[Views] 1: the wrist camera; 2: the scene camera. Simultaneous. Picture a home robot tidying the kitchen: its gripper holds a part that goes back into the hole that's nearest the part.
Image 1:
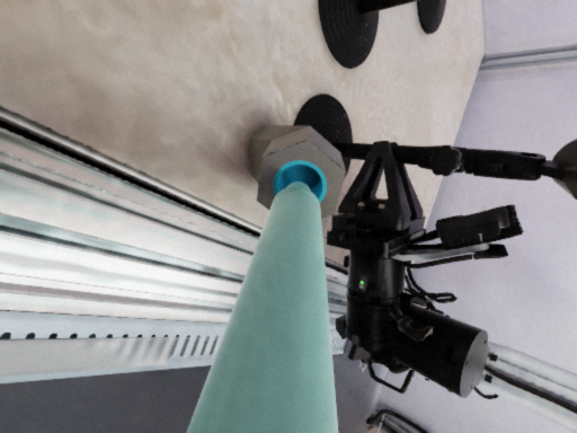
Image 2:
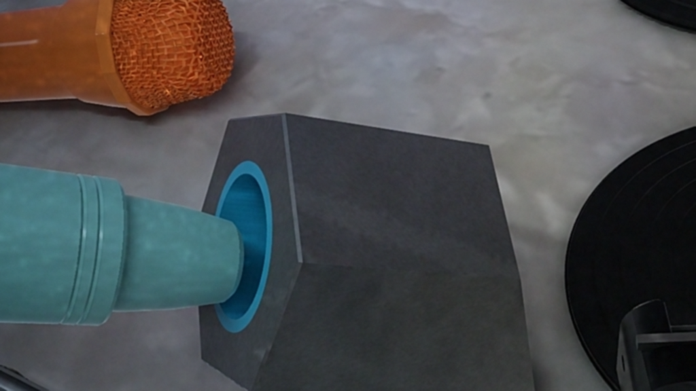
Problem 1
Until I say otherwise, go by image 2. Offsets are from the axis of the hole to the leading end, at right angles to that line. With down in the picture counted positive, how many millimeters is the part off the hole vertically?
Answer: 4 mm
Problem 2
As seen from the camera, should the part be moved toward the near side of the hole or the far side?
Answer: far
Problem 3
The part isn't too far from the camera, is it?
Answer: No, it isn't.
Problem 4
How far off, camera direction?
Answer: 1 mm too close to the camera.
